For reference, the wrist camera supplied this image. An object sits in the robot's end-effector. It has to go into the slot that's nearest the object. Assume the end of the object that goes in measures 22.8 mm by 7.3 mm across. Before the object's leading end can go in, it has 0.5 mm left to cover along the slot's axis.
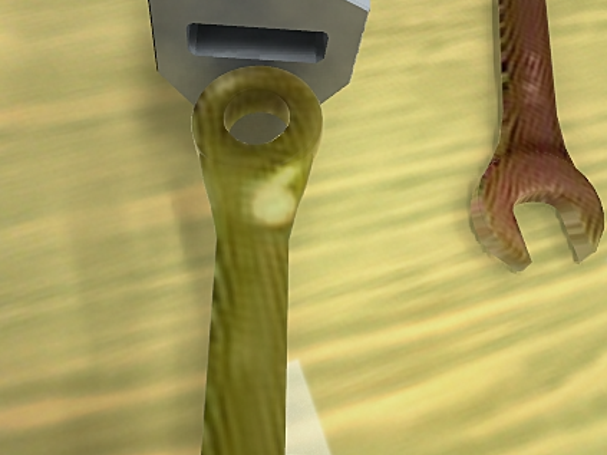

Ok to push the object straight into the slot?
Not yet. Twist the object 6° clockwise, as seen from its rear end. Move the object 1 mm left and 8 mm towards the camera. Then push it straight in.
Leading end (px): [259, 75]
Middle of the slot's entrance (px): [257, 43]
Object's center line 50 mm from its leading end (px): [249, 345]
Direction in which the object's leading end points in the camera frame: [-0.01, -0.86, 0.52]
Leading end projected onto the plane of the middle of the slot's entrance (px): [259, 73]
